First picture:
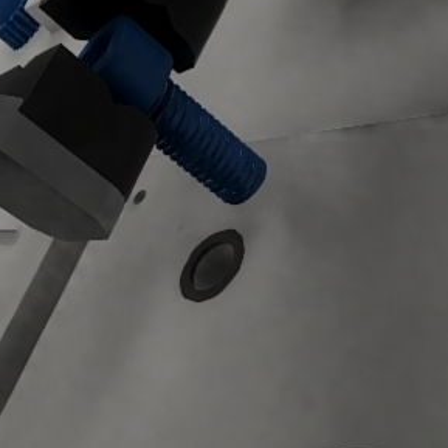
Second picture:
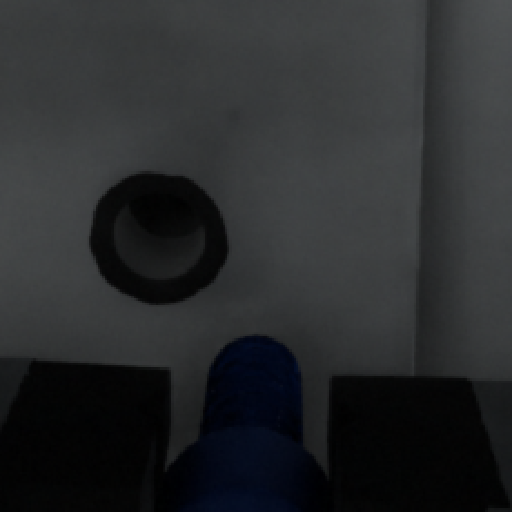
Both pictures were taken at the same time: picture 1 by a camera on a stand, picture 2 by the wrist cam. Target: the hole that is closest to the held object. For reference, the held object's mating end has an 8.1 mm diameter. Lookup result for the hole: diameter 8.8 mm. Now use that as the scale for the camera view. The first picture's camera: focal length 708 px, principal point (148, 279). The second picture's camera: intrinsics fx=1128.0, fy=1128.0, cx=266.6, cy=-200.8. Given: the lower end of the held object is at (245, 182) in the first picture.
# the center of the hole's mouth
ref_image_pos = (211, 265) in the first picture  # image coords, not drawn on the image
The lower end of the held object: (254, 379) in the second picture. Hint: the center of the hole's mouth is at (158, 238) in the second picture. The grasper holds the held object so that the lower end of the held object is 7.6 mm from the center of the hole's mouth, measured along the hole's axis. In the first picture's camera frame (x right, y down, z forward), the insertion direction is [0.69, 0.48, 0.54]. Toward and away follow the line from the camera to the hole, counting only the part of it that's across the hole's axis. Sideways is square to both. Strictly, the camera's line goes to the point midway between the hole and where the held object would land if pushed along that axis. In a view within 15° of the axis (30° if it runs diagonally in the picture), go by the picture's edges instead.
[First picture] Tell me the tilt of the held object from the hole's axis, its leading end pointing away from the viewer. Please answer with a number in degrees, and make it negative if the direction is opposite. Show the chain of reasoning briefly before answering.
Leading end at (245, 182)
20 mm back along its center line: (142, 96)
If it were straight, that would be at (149, 94)
The difference has a component of 5.2 px away from the viewer
At about 3.22 px/mm, that's 5.2 / 3.22 = 1.6 mm
Its back end leans asin(1.6 / 20) = 5° that way, so its leading end points toward the viewer
Final answer: -5

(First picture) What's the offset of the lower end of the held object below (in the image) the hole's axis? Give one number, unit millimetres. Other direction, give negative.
-12.5

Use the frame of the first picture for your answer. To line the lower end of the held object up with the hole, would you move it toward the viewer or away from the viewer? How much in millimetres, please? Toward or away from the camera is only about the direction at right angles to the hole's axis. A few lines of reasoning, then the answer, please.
The first picture: leading end at (245, 182), hole at (211, 265)
The second picture: leading end at (254, 379), hole at (158, 238)
Let g be the gap along the axis, d the offset away from the first picture's camera, and s the offset downward in the first picture
s ≈ -12.5 mm
In the first picture it looks 3.4 mm out along the axis: 0.8 g + 0.59 d + 0.04 s = 3.4
In the second picture it looks 8.6 mm out along the axis: 0.42 g - 0.89 d - 0.18 s = 8.6
Solving: g = 7.5 mm, d = -3.6 mm
Final answer: 3.6 mm away
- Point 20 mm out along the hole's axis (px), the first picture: (120, 194)
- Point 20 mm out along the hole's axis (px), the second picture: (124, 352)
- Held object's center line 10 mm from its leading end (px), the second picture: (250, 439)
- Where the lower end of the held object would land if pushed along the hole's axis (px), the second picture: (258, 334)
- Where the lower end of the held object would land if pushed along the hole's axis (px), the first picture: (276, 211)
